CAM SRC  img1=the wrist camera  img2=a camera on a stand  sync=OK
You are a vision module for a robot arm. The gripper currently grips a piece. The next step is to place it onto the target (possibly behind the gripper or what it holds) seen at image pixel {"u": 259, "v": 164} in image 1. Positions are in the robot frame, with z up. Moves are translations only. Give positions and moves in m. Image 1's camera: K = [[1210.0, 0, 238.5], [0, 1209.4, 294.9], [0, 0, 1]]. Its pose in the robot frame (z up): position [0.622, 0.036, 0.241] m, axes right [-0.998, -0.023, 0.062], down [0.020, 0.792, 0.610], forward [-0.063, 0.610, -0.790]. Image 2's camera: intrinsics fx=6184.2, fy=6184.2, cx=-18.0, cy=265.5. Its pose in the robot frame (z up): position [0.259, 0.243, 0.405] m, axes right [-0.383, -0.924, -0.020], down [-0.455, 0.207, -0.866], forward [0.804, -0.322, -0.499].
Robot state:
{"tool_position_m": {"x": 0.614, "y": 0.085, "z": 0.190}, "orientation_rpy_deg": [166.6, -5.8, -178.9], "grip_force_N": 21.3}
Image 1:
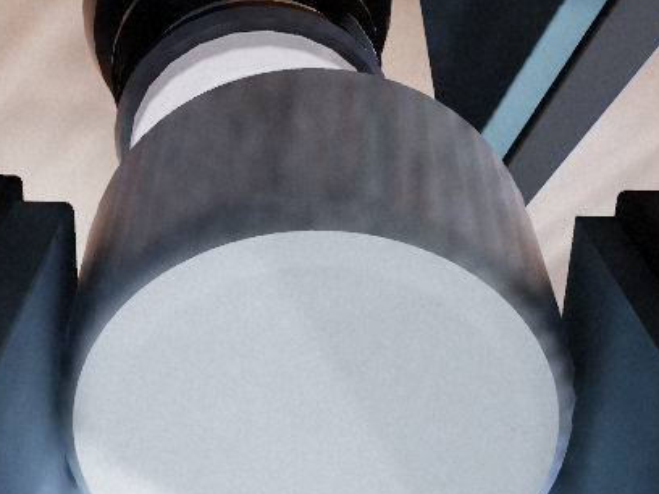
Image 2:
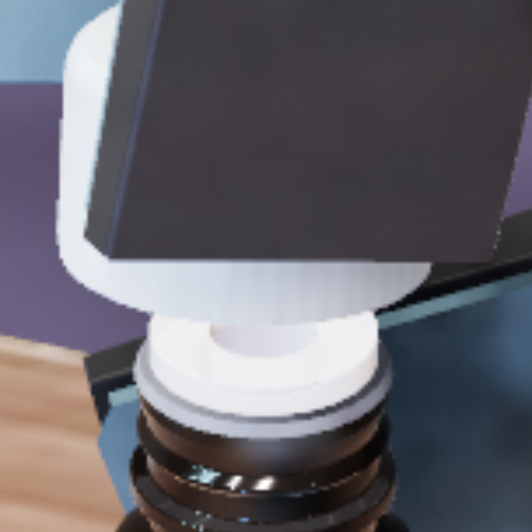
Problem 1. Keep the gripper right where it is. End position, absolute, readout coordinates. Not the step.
{"x": 0.614, "y": 0.085, "z": 0.190}
